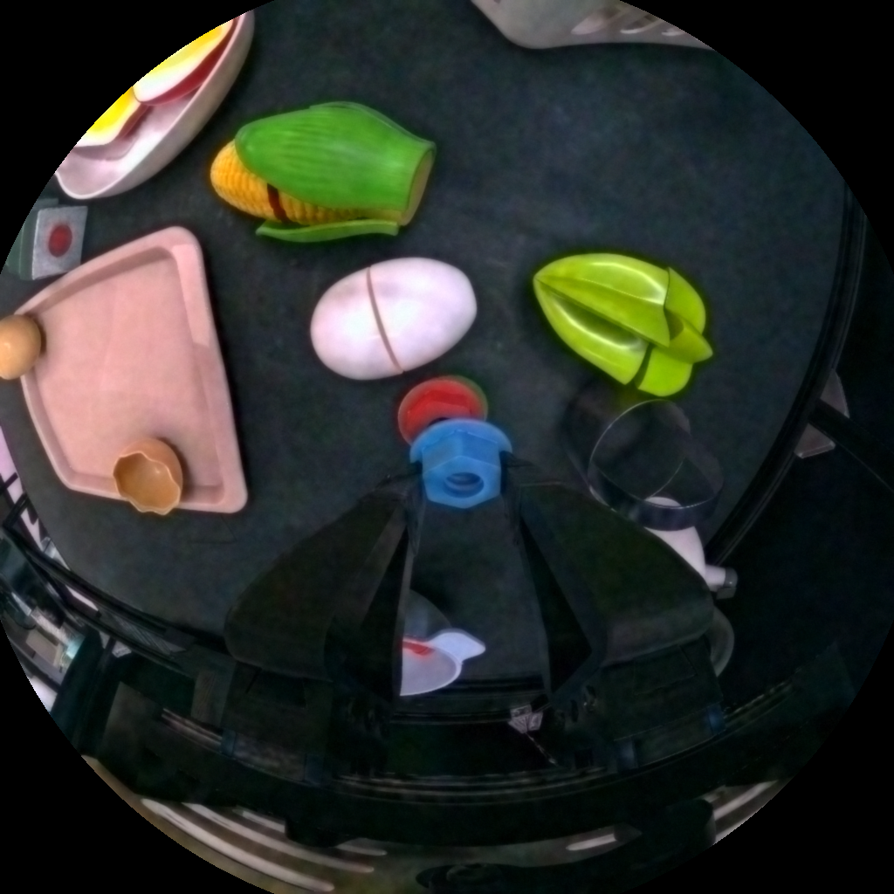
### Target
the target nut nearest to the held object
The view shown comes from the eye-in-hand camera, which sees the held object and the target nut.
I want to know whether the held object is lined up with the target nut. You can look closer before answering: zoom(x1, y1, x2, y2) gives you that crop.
zoom(360, 380, 530, 550)
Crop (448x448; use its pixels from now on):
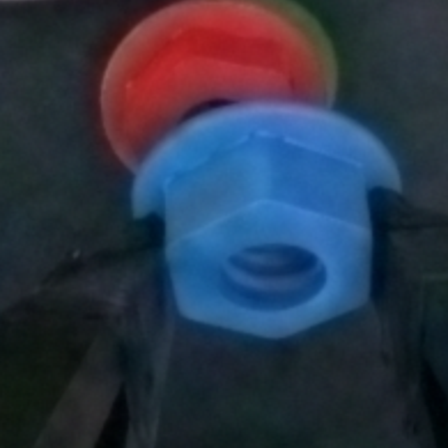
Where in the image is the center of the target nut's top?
(220, 142)
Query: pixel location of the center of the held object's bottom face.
(266, 197)
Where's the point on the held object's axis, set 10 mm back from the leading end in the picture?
(270, 258)
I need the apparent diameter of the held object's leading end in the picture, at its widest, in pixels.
268 px
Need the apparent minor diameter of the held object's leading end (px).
183 px
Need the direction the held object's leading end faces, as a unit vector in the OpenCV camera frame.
[-0.02, -0.72, 0.70]
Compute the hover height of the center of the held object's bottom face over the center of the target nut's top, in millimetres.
12 mm
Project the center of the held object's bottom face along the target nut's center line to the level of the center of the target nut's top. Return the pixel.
(257, 150)
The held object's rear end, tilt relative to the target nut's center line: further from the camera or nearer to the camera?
further
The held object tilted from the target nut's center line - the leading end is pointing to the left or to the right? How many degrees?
right, 5°
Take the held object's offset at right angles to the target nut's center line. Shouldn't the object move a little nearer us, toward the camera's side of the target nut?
Yes
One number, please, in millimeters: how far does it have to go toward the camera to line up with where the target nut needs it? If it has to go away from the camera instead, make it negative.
+2 mm
